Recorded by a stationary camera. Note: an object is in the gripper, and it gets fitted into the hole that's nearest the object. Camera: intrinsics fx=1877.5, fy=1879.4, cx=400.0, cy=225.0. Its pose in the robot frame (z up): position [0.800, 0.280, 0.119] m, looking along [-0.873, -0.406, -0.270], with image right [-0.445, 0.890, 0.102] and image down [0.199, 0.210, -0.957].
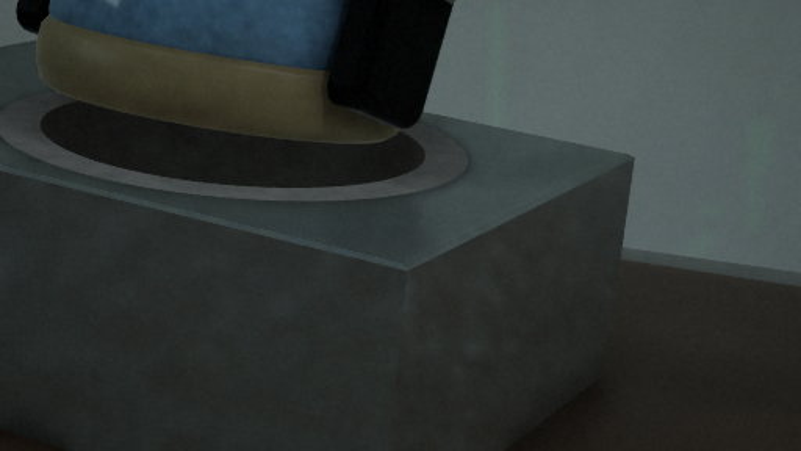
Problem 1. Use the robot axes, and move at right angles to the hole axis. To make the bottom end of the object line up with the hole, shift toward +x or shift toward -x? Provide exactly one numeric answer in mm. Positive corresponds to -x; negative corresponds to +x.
0
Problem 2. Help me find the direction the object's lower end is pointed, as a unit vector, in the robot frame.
[0.13, -0.01, -0.99]
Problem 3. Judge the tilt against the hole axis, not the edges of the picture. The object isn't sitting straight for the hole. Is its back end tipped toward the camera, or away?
Away
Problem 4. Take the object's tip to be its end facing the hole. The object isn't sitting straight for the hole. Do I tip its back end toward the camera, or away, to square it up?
Toward
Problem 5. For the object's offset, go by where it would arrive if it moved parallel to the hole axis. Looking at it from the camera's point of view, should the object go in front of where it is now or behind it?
front
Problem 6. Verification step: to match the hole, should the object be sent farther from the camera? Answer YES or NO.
NO
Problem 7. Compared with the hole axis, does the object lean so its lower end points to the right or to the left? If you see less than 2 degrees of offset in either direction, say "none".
left
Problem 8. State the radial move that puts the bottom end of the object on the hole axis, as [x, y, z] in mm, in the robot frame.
[0.5, 3.8, 0.0]
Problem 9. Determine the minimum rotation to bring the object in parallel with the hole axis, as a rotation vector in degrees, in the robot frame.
[0, 7, 0]
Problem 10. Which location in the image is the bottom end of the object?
(219, 109)
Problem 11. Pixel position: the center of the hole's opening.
(234, 135)
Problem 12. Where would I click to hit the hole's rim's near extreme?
(231, 185)
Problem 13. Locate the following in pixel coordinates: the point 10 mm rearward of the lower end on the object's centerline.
(228, 52)
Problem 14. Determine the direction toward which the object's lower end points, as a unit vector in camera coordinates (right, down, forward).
[-0.17, 0.97, 0.16]
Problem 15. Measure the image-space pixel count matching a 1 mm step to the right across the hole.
5.8
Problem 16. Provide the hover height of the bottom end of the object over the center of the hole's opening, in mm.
4
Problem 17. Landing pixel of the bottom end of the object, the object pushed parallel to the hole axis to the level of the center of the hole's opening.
(217, 131)
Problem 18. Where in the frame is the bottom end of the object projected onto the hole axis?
(236, 113)
